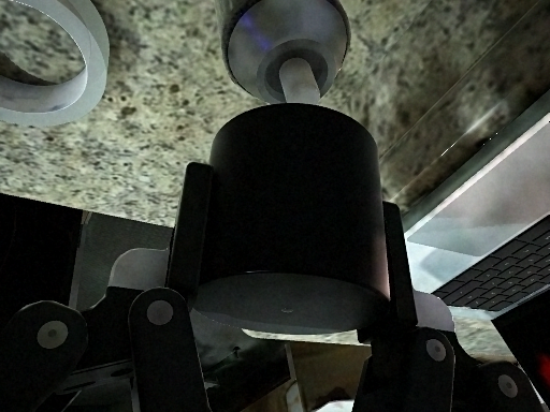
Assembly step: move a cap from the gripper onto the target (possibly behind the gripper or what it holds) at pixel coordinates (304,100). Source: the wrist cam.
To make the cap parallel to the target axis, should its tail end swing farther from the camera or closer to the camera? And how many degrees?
Closer, 4°
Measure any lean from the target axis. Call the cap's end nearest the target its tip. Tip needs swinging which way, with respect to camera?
Away from the camera.
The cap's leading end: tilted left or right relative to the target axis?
Right
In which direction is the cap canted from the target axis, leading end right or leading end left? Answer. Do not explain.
Right
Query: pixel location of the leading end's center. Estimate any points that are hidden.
(293, 161)
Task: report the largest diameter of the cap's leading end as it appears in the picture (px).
167 px
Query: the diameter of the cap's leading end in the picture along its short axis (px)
101 px
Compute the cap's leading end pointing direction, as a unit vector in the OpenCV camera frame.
[0.06, -0.86, 0.51]
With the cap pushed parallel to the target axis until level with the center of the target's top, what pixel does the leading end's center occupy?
(279, 107)
